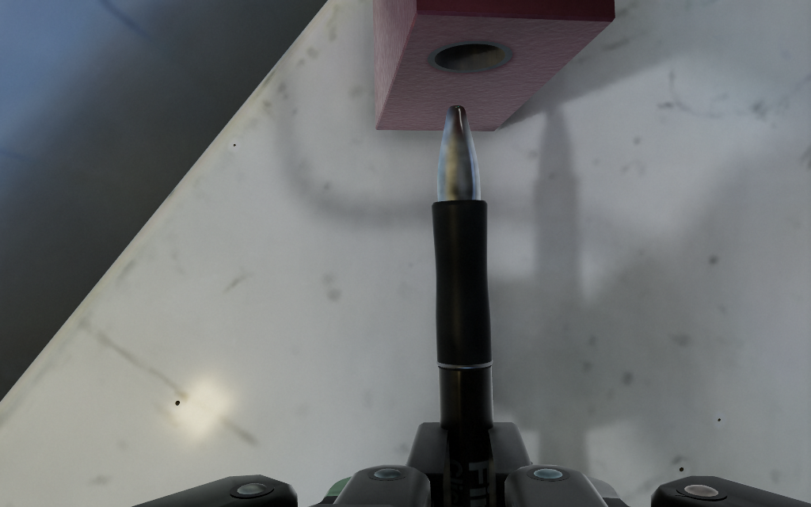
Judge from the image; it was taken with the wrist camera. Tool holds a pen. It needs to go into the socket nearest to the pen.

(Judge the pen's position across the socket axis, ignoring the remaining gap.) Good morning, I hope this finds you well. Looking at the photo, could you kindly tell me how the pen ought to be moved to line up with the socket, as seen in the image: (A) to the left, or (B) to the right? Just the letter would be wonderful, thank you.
B
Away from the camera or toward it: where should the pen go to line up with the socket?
Toward it
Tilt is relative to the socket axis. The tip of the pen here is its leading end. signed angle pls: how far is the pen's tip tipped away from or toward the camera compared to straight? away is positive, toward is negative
-4°
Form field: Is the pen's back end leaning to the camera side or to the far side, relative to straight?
The back end leans 4° to the far side.
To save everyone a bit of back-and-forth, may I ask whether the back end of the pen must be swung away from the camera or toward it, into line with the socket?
Toward
